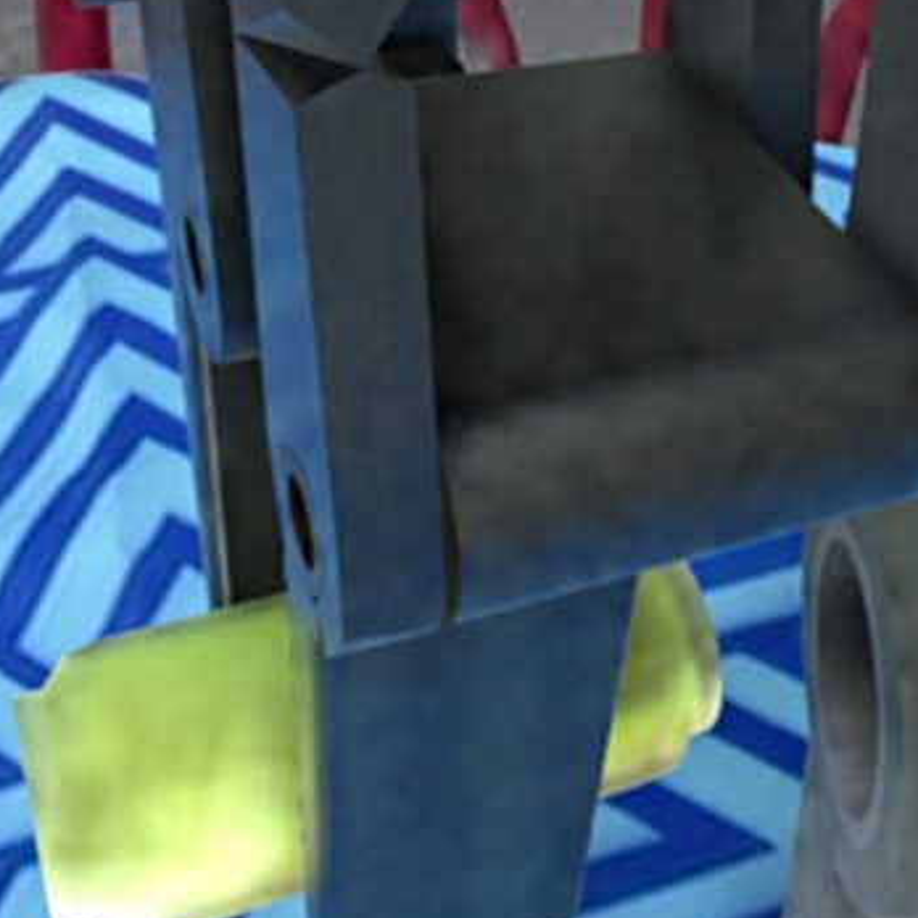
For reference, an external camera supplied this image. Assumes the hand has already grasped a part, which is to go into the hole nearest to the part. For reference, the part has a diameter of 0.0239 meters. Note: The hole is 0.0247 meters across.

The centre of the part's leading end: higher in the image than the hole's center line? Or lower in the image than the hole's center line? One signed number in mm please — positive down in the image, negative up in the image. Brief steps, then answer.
Leading end at (674, 631), hole at (844, 676)
Gap along the axis ≈ 14.8 mm
Pushed straight in, it lands at (833, 624)
Its miss has a component of 52.5 px up in the image
Scale that way ≈ 11.26 px/mm
Offset = 52.5 / 11.26 = 4.7 mm
Answer: -4.7
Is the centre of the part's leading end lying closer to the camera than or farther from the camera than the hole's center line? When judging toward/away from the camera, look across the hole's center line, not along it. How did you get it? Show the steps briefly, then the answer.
Leading end at (674, 631), hole at (844, 676)
Gap along the axis ≈ 14.8 mm
Pushed straight in, it lands at (833, 624)
Its miss has a component of 7.5 px farther from the camera
Scale that way ≈ 2.24 px/mm
Offset = 7.5 / 2.24 = 3.3 mm
Answer: Farther
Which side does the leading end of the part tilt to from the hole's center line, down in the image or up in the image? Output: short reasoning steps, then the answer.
Leading end at (674, 631)
50 mm back along its center line: (113, 790)
If it were straight, that would be at (120, 655)
The difference has a component of 130.6 px down in the image
At about 12.2 px/mm, that's 130.6 / 12.2 = 10.7 mm
Its back end leans asin(10.7 / 50) = 12° that way, so its leading end points up in the image
Answer: Up
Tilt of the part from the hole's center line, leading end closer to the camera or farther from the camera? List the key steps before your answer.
If it were straight, the part would be seen about 84° from end-on
It's seen about 68° from end-on
Its back end leans 84 - 68 = 16° closer to the camera, so its leading end points farther from the camera
Answer: Farther
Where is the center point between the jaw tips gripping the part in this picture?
(384, 761)
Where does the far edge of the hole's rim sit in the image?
(818, 676)
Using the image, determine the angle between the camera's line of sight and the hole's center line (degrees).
78
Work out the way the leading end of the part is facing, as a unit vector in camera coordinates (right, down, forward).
[0.91, -0.17, 0.38]
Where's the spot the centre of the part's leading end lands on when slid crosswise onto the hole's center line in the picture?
(680, 684)
